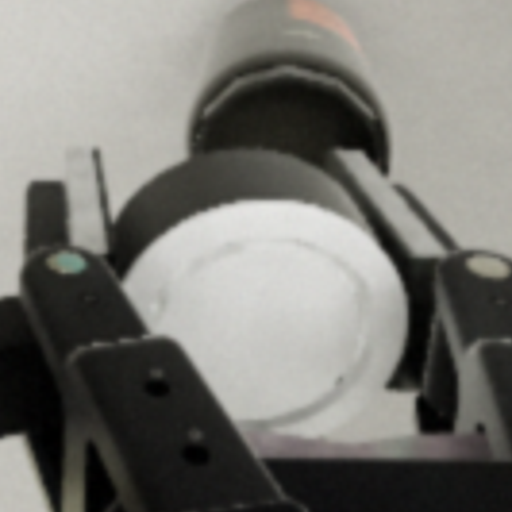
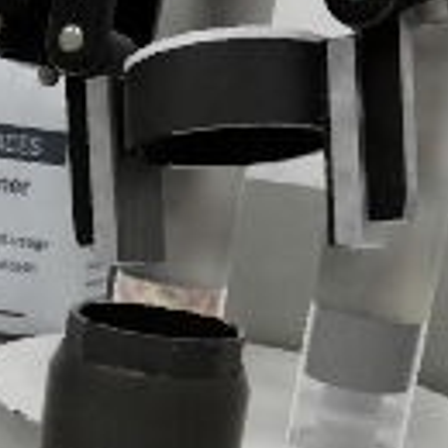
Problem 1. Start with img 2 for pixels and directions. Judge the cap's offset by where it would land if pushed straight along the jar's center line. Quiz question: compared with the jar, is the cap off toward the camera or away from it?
Away from it

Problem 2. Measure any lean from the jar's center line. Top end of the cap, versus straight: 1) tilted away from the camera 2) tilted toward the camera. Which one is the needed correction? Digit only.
2

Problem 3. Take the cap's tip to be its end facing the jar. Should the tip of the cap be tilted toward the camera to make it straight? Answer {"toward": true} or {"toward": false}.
{"toward": false}

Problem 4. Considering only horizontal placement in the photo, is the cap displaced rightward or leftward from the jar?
It's displaced rightward.

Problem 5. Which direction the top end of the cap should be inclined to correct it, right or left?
It should be inclined to the right.

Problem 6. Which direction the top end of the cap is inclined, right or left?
It is inclined to the left.
